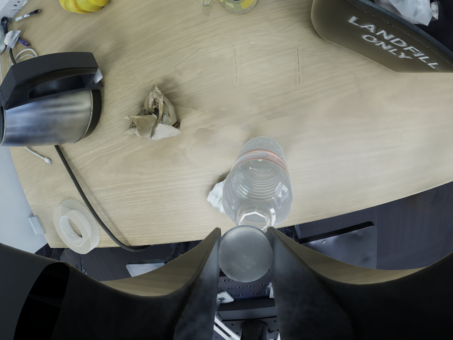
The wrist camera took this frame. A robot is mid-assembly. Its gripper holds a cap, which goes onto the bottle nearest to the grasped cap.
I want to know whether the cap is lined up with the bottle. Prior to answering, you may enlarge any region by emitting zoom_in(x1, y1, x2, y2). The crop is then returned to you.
zoom_in(160, 170, 300, 310)
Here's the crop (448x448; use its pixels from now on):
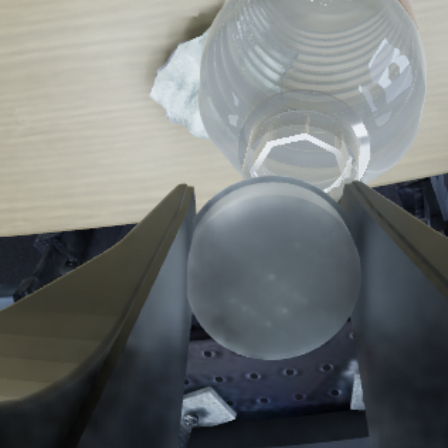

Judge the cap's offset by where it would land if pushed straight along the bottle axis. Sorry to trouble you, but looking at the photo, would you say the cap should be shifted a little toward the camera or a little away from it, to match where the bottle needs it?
away

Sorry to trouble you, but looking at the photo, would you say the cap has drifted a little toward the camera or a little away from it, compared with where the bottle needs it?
toward

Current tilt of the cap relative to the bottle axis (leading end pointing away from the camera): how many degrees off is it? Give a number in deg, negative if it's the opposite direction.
22.8

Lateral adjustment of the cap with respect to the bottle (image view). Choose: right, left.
Right

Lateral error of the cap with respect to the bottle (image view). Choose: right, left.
Left

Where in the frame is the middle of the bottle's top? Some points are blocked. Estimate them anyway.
[300, 177]

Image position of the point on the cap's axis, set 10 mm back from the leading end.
[273, 277]

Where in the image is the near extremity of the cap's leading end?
[280, 175]

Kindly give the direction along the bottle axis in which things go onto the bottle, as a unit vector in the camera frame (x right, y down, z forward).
[0.18, -0.30, 0.94]

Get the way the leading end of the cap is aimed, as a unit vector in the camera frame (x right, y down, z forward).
[0.03, 0.07, 1.00]

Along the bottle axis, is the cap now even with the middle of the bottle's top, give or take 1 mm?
No

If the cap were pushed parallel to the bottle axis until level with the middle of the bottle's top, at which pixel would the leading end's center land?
[290, 145]
